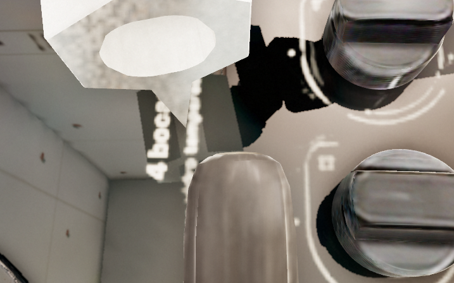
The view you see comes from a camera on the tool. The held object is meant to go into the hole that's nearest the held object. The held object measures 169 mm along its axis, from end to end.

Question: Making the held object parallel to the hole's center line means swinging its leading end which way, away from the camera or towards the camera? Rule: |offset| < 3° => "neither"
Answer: Away

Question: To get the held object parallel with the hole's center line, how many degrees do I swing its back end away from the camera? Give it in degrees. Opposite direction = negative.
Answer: -8

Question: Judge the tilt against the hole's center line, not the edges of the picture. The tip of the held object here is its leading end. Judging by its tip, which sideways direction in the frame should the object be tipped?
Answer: Left

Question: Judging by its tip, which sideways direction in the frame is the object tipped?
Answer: Right

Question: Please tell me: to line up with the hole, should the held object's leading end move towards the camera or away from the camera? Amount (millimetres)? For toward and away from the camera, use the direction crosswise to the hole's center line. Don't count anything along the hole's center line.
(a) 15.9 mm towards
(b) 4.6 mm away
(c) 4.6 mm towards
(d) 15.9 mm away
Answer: c

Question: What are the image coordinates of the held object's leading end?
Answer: [238, 155]

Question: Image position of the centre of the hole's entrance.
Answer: [159, 49]

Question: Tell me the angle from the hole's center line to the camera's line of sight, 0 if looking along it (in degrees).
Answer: 61°

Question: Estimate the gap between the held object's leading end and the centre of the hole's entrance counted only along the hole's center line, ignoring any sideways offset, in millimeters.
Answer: 29.4 mm

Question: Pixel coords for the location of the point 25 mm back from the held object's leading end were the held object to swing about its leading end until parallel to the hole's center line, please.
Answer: [261, 259]

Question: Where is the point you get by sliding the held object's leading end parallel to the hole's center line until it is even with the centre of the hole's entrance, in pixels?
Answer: [215, 47]
